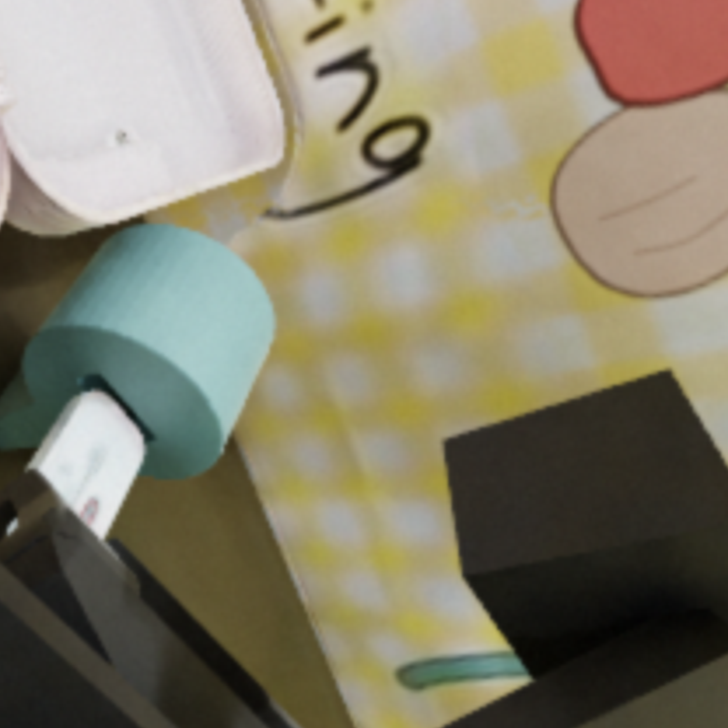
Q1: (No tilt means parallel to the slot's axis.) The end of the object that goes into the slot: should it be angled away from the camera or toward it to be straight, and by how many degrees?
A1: Toward the camera, 5°

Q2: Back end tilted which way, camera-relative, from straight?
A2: Toward the camera.

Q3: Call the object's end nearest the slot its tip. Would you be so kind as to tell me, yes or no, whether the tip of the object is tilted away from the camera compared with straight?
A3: Yes
